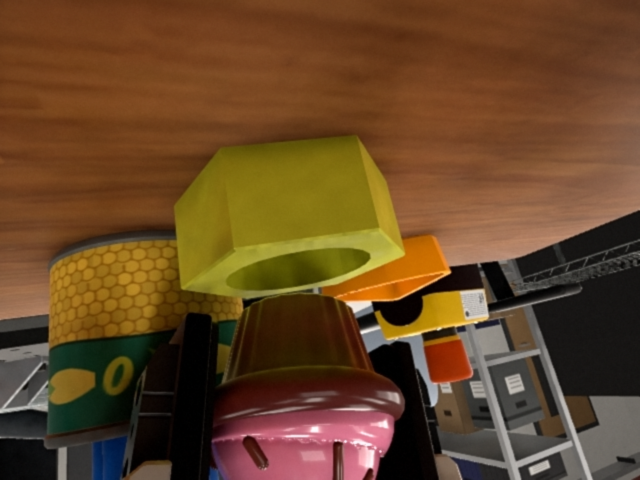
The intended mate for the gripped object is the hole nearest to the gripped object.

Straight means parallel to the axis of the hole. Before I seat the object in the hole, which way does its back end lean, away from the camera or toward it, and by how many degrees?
Toward the camera, by 16 degrees.
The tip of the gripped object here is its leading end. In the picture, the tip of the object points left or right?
right
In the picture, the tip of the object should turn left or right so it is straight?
left
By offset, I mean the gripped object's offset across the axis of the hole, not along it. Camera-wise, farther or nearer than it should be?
Farther
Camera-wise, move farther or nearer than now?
Nearer
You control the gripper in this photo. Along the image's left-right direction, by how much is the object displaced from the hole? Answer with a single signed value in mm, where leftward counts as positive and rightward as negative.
+2.9 mm
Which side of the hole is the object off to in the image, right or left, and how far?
Left, 2.9 mm
